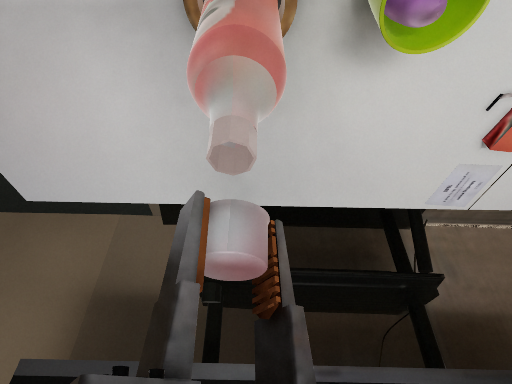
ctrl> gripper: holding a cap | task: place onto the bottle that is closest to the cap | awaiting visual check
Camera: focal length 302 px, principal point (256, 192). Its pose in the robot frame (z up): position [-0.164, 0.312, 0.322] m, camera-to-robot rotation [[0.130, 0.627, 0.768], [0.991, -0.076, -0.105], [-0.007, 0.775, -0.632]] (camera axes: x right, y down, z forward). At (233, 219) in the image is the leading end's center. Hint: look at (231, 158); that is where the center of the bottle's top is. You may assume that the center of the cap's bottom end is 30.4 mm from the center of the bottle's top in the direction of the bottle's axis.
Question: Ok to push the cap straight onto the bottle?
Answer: No. Tilt the cap's tail end 4 degrees towards the camera, pivoting on its leading end. Shift the cap 3.1 mm left and 6.9 mm towards the camera. Then push it straight on.
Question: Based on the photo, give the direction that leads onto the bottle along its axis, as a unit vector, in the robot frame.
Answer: [0.00, 0.00, -1.00]
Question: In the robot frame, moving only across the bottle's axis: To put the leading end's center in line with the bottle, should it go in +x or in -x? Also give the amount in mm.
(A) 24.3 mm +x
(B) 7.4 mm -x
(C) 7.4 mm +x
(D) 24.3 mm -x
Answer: B
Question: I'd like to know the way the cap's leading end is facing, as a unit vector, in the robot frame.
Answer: [-0.06, 0.02, -1.00]
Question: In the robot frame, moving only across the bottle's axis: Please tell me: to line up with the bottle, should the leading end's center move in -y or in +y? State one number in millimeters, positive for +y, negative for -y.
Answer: -1.4
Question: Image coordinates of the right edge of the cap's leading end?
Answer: (269, 222)
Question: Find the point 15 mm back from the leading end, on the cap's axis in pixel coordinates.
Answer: (231, 251)
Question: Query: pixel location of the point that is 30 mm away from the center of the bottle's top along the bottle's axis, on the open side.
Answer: (227, 209)
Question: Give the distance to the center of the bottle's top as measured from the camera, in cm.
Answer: 14.7 cm
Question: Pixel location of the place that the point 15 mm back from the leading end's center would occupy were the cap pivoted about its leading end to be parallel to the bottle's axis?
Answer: (231, 250)
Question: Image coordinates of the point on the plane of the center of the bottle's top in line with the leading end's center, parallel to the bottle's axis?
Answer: (236, 168)
